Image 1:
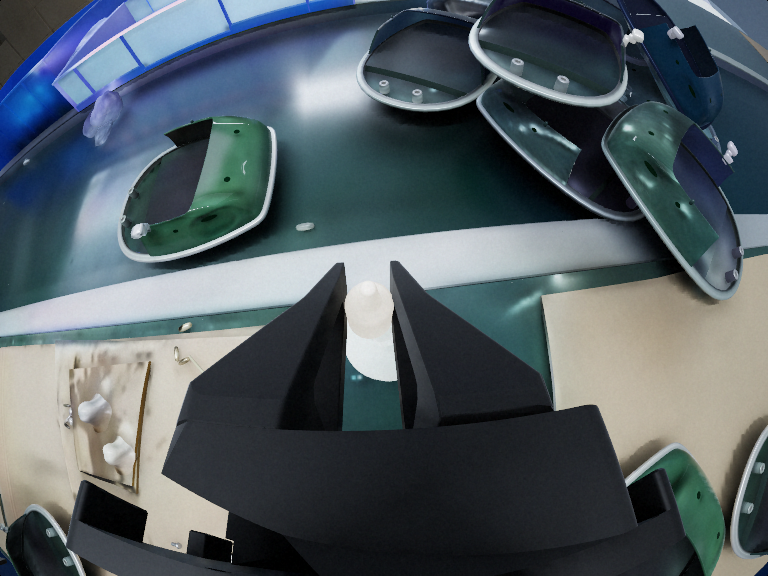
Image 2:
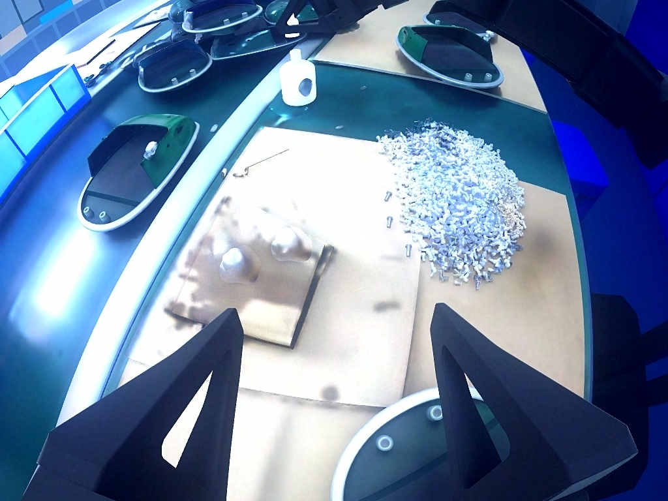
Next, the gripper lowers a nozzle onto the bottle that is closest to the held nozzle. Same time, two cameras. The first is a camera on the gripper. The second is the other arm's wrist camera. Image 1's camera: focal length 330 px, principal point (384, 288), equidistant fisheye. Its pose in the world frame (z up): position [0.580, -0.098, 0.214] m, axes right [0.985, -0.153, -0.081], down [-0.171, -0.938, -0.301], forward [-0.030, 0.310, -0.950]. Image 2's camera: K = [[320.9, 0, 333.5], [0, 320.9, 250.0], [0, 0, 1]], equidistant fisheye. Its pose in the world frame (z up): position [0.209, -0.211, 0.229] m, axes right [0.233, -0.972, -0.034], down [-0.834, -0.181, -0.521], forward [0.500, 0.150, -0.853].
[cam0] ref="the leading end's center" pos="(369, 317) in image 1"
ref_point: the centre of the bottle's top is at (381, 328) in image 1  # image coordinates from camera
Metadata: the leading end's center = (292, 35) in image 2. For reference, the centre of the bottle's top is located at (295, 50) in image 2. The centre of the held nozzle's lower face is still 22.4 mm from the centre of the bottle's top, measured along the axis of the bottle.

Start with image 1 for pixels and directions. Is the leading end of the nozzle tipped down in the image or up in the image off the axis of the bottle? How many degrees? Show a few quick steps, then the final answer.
Leading end at (369, 317)
30 mm back along its center line: (365, 292)
If it were straight, that would be at (357, 294)
The difference has a component of 2.1 px up in the image
At about 3.27 px/mm, that's 2.1 / 3.27 = 0.6 mm
Its tail end leans asin(0.6 / 30) = 1° that way, so its leading end points down in the image
Final answer: 1 deg down

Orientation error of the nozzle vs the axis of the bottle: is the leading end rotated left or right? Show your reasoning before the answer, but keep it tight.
Leading end at (369, 317)
30 mm back along its center line: (365, 292)
If it were straight, that would be at (357, 294)
The difference has a component of 8.4 px right
At about 3.37 px/mm, that's 8.4 / 3.37 = 2.5 mm
Its tail end leans asin(2.5 / 30) = 5° that way, so its leading end points left
Final answer: Left

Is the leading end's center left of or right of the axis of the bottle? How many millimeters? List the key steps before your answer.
Leading end at (369, 317), bottle at (381, 328)
Gap along the axis ≈ 22.4 mm
Pushed straight on, it lands at (376, 327)
Its miss has a component of 5.3 px left
Scale that way ≈ 2.23 px/mm
Offset = 5.3 / 2.23 = 2.4 mm
Final answer: 2.4 mm left

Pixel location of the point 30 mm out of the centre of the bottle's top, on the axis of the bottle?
(373, 312)

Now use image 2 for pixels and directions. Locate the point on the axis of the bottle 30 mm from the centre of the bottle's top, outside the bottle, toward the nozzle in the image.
(292, 29)

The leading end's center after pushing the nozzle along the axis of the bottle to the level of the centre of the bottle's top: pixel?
(294, 51)

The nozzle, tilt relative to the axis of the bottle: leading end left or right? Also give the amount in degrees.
1 deg left

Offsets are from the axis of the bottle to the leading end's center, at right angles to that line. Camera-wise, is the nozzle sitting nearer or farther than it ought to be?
nearer
